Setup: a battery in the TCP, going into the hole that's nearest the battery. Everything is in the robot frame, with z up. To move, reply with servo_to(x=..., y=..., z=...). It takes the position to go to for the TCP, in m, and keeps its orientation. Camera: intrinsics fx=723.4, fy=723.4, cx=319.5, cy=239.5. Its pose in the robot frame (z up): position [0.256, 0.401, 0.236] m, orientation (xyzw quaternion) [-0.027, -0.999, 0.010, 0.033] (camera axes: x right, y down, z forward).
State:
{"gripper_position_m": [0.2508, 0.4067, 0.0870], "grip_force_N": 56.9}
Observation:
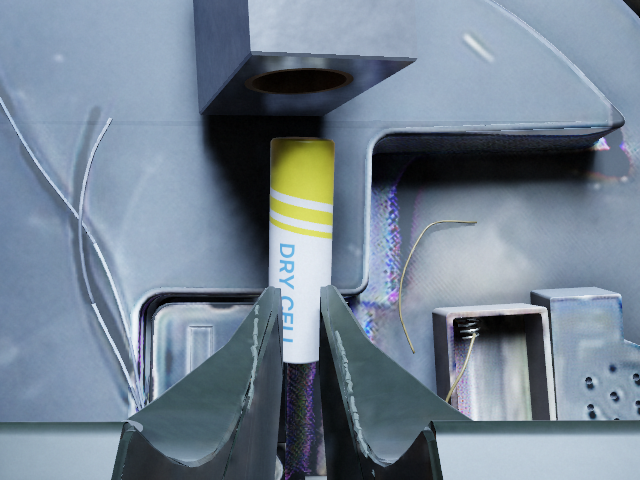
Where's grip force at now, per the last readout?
56.9 N
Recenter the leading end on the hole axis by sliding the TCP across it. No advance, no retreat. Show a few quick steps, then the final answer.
Now at [0.2508, 0.4067, 0.0870]
Move by [0.0006, 0.0000, 0.0083]
x: 0.2508 + 0.0006 = 0.2514
y: 0.4067 + 0.0000 = 0.4067
z: 0.0870 + 0.0083 = 0.0953
=> servo_to(x=0.2514, y=0.4067, z=0.0953)
